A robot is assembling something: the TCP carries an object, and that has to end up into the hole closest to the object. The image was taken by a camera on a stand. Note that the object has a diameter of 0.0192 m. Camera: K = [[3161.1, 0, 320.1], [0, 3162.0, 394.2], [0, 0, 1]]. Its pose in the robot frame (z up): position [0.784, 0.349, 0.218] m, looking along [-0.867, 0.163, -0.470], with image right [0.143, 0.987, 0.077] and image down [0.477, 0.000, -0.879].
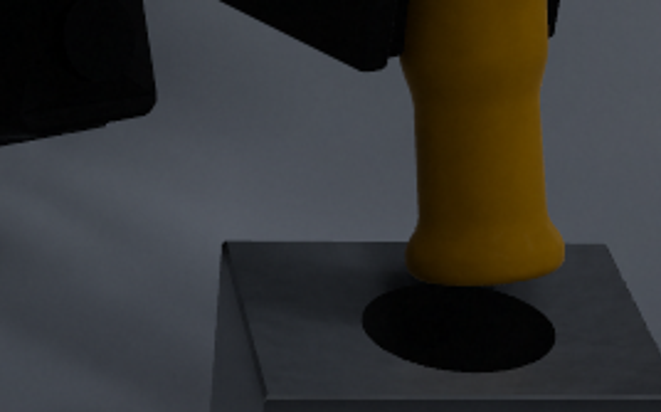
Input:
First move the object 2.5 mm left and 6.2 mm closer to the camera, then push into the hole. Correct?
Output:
No. Swing the object's top 9° right and 13° closer to the camera, pivoting on its lower end. Then make that move, and slide it straight in.
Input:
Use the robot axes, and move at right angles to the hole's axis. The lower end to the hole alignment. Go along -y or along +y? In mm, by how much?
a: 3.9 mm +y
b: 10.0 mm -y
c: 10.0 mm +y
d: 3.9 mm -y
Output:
d
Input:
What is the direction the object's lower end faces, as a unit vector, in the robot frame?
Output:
[0.26, 0.11, -0.96]
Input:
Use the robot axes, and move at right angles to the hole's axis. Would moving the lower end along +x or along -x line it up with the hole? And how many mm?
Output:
5.4 mm +x
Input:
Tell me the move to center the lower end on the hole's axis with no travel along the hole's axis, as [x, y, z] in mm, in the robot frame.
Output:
[5.4, -3.9, 0.0]
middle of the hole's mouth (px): [458, 326]
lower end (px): [485, 271]
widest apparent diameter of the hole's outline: 195 px
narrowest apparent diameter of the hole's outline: 87 px
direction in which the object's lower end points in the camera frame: [0.07, 0.97, 0.24]
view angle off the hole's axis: 63°
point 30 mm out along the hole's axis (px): [484, 94]
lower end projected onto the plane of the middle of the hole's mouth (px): [481, 306]
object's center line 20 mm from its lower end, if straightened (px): [503, 118]
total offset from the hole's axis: 6.7 mm
